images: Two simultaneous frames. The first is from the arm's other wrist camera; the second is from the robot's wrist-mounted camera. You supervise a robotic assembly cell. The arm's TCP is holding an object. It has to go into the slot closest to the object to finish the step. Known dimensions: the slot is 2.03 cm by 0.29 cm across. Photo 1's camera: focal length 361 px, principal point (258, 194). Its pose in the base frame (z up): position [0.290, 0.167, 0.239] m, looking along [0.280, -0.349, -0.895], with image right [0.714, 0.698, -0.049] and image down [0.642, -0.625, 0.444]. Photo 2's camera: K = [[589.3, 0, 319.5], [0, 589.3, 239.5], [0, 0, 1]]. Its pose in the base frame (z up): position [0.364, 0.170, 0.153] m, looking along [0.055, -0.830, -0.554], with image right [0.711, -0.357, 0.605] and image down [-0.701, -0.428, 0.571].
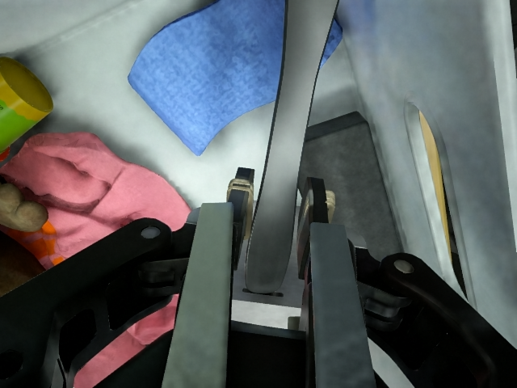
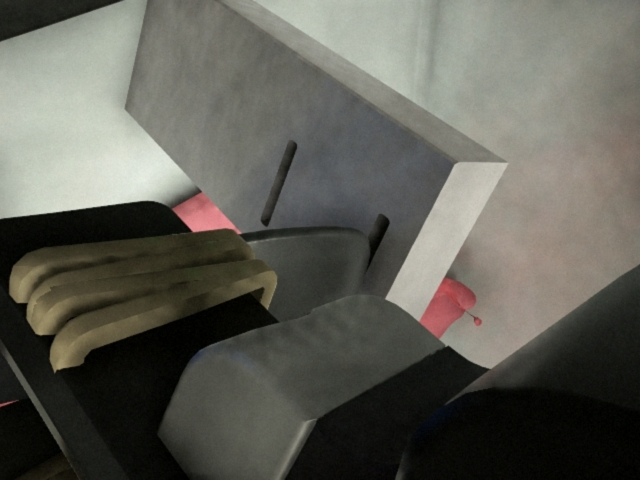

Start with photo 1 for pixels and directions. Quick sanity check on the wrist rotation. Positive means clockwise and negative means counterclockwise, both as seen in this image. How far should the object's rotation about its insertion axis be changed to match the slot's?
9°

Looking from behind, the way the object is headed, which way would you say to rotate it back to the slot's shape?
Clockwise.

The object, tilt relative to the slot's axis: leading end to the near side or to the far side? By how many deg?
1° to the far side

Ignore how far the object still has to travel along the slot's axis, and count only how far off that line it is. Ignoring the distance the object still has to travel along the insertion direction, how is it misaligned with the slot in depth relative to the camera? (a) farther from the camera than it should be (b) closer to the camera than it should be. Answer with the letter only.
b

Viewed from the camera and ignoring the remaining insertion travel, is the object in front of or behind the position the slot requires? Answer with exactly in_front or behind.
in_front
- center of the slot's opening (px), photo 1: (262, 292)
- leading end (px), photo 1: (261, 292)
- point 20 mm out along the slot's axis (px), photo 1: (268, 259)
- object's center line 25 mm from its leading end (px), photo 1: (269, 250)
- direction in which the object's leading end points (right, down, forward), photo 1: [-0.12, 0.88, 0.46]
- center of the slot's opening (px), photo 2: (363, 262)
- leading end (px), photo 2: (362, 271)
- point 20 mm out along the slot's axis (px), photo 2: (280, 276)
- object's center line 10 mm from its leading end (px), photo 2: (323, 278)
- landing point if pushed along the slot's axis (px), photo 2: (367, 270)
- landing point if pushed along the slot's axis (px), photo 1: (261, 294)

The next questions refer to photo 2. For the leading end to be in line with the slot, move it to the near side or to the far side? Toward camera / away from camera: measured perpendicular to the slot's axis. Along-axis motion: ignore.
far side
